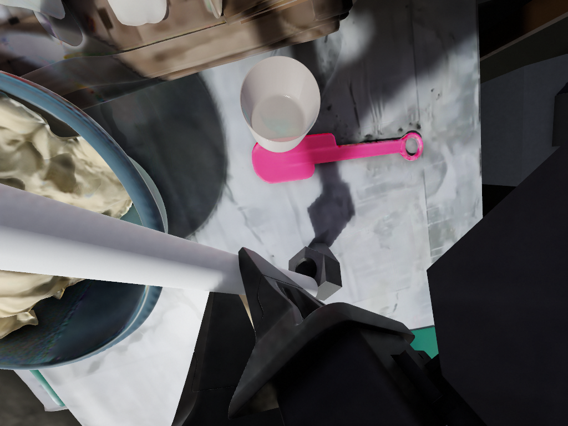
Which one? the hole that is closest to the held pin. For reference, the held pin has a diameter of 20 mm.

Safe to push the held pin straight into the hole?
Not yet. Tilt the held pin's back end 2 degrees away from the camera, pivoting on its leading end. Shift the held pin 15 mm up in the image and 9 mm away from the camera. Then push it straight in.
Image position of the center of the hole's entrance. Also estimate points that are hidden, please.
(305, 269)
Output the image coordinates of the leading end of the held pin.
(307, 288)
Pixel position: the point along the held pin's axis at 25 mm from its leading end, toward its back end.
(291, 285)
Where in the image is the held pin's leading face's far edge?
(297, 285)
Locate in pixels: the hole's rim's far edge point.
(295, 266)
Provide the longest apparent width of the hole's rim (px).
26
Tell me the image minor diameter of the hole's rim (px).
21
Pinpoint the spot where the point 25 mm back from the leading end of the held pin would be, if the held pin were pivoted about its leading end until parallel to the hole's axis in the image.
(290, 284)
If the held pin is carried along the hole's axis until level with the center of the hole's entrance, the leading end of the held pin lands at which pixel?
(309, 289)
